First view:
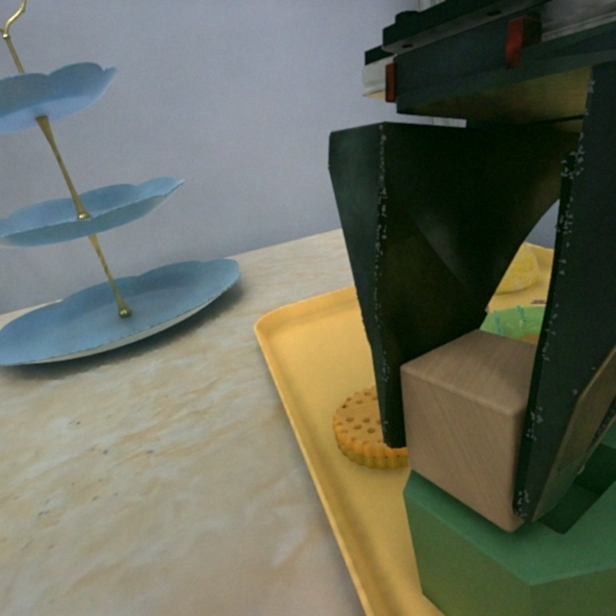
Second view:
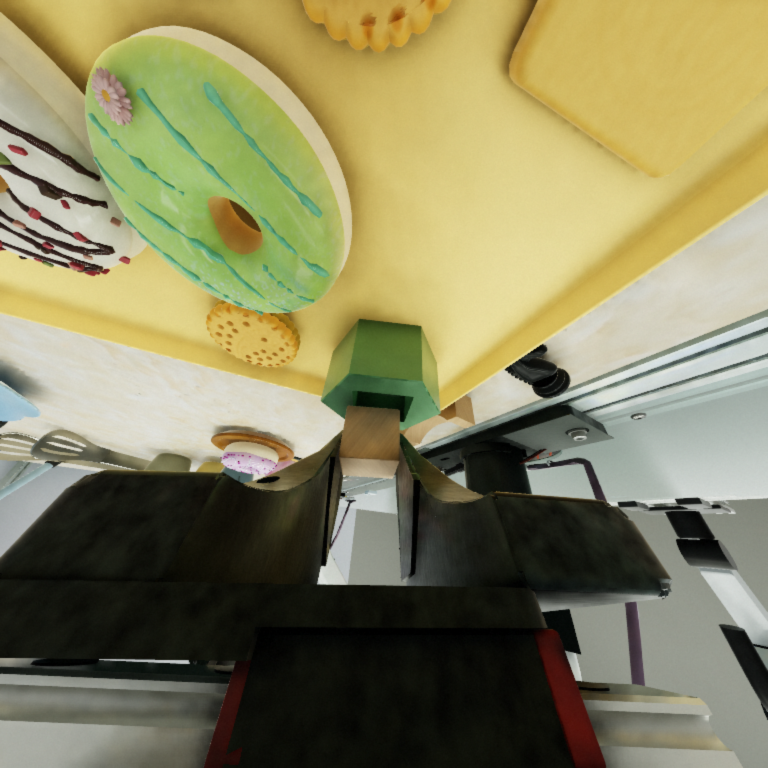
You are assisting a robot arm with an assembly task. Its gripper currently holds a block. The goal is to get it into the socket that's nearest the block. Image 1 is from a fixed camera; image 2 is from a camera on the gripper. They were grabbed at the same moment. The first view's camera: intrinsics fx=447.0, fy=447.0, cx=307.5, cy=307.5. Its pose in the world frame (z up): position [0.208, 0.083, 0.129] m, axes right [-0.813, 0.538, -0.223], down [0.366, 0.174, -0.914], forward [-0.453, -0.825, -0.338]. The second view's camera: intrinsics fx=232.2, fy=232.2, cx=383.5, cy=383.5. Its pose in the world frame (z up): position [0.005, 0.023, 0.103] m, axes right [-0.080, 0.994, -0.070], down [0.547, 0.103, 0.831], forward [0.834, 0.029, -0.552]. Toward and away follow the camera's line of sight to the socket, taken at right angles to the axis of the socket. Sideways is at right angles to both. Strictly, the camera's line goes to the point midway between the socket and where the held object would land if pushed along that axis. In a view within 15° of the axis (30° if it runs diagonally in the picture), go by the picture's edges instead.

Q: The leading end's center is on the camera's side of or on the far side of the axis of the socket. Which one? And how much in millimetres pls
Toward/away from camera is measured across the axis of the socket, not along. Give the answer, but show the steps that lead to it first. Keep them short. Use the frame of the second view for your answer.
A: The second view: leading end at [372, 419], socket at [380, 407]
The first view: leading end at [492, 468], socket at [535, 461]
Let g be the gap along the axis, d the offset away from the second view's camera, and s the offset to the right in the second view
s ≈ -4.3 mm
In the second view it looks 7.6 mm out along the axis: 0.89 g + 0.46 d + 0.01 s = 7.6
In the first view it looks -2.5 mm out along the axis: 0.76 g - 0.55 d - 0.35 s = -2.5
Solving: g = 2.8 mm, d = 11.2 mm
=> 11.2 mm to the far side
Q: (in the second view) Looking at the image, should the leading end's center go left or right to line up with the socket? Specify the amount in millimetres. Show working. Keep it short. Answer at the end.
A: Leading end at [372, 419], socket at [380, 407]
Gap along the axis ≈ 2.7 mm
Pushed straight in, it lands at [372, 415]
Its miss has a component of 7.3 px left
Scale that way ≈ 1.69 px/mm
Offset = 7.3 / 1.69 = 4.3 mm
=> 4.3 mm right
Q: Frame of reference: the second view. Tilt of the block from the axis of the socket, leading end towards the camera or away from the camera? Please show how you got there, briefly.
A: Leading end at [372, 419]
20 mm back along its center line: [369, 451]
If it were straight, that would be at [369, 452]
The difference has a component of 0.9 px towards the camera
At about 0.55 px/mm, that's 0.9 / 0.55 = 1.6 mm
Its back end leans asin(1.6 / 20) = 5° that way, so its leading end points away from the camera
=> Away
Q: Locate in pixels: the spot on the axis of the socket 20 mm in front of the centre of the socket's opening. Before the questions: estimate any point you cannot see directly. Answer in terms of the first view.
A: [530, 395]
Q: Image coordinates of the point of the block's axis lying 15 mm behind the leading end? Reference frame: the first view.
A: [491, 416]
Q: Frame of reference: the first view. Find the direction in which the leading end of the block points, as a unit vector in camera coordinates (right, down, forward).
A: [0.14, 0.94, 0.32]
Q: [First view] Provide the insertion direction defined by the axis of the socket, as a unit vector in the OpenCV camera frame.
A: [0.22, 0.91, 0.34]
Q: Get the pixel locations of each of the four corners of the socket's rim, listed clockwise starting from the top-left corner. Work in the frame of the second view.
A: [352, 390], [414, 396], [404, 422], [353, 417]
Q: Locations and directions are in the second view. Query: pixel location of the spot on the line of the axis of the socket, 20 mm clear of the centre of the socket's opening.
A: [378, 441]
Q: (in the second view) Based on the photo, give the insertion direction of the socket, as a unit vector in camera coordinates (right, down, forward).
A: [0.07, -0.83, 0.55]
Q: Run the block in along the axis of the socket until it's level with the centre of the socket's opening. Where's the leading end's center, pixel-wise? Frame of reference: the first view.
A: [493, 477]
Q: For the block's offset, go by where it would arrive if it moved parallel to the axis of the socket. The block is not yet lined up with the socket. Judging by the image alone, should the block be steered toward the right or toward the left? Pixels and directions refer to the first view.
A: Toward the right
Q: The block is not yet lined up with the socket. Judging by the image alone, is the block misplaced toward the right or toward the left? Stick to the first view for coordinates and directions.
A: Toward the left
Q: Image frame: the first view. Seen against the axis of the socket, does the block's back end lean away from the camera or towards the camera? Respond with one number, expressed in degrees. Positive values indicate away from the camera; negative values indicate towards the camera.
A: 3
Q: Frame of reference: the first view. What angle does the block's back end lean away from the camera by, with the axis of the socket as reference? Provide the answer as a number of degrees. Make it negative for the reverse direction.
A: 3
